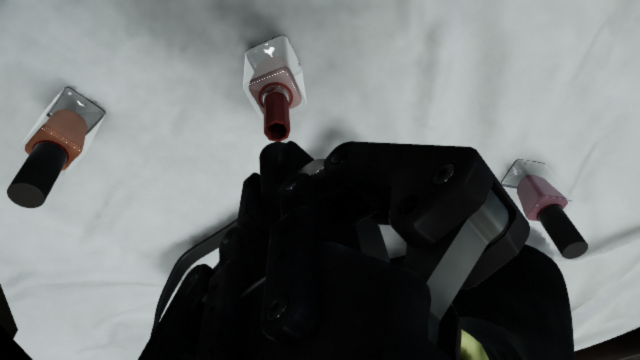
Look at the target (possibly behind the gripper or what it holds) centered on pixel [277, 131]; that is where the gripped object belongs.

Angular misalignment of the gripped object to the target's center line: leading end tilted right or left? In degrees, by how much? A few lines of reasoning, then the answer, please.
Leading end at [278, 158]
10 mm back along its center line: [279, 169]
If it were straight, that would be at [278, 171]
The difference has a component of 0.9 px right
At about 2.31 px/mm, that's 0.9 / 2.31 = 0.4 mm
Its rear end leans asin(0.4 / 10) = 2° that way, so its leading end points left
Answer: Left, 2°
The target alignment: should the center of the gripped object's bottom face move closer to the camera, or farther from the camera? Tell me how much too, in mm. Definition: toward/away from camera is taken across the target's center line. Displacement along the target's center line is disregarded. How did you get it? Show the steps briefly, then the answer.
Leading end at [278, 158], target at [277, 131]
Gap along the axis ≈ 17.6 mm
Pushed straight on, it lands at [277, 136]
Its miss has a component of 4.7 px farther from the camera
Scale that way ≈ 1.73 px/mm
Offset = 4.7 / 1.73 = 2.7 mm
Answer: Closer, 2.7 mm
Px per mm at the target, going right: 2.1
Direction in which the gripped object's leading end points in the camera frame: [-0.14, -0.52, 0.84]
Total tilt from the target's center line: 8°
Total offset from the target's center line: 2.7 mm
